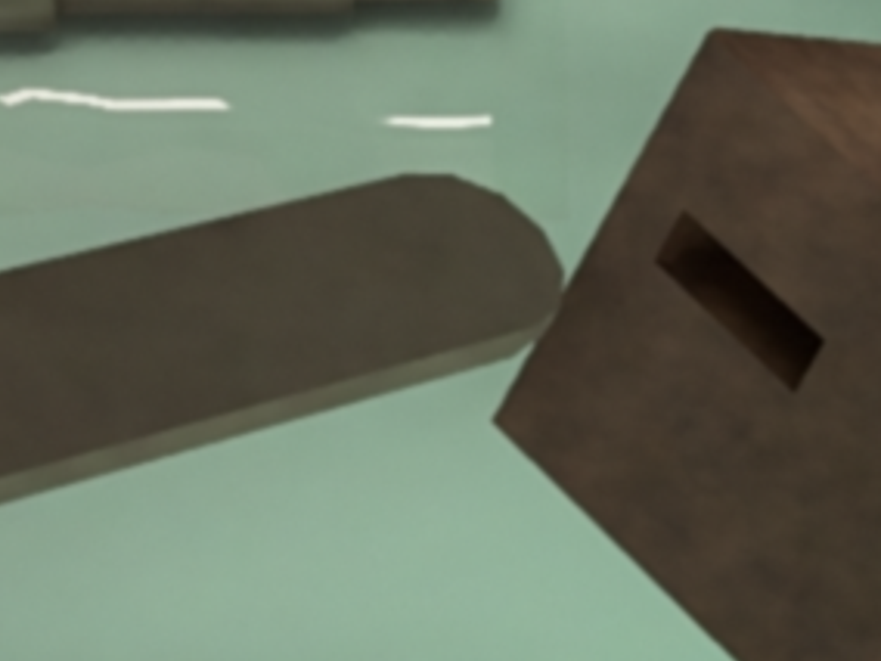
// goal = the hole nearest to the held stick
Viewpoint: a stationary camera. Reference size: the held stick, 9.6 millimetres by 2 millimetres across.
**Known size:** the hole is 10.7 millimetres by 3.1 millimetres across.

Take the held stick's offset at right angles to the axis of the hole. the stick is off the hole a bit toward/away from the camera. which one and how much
away, 0.7 mm
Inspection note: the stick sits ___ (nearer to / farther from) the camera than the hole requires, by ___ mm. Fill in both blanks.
Farther from, 0.7 mm
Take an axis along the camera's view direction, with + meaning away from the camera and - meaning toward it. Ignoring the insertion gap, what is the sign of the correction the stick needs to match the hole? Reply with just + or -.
-
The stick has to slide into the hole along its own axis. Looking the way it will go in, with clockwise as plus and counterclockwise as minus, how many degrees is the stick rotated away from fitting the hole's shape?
+11°
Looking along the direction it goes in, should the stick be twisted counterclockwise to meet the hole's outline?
Yes.
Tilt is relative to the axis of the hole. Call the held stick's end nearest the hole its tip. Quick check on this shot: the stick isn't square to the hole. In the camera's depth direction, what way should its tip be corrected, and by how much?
Away from the camera, 5°
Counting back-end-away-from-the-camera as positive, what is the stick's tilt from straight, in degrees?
5 degrees
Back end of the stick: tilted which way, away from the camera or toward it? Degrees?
Away from the camera, 5°
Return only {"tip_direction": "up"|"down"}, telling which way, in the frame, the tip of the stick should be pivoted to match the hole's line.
{"tip_direction": "down"}
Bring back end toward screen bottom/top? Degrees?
Toward screen top, 12°
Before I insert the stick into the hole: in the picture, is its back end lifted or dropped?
Dropped
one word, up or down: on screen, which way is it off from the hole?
up
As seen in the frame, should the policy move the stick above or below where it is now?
Below
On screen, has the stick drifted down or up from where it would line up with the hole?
Up
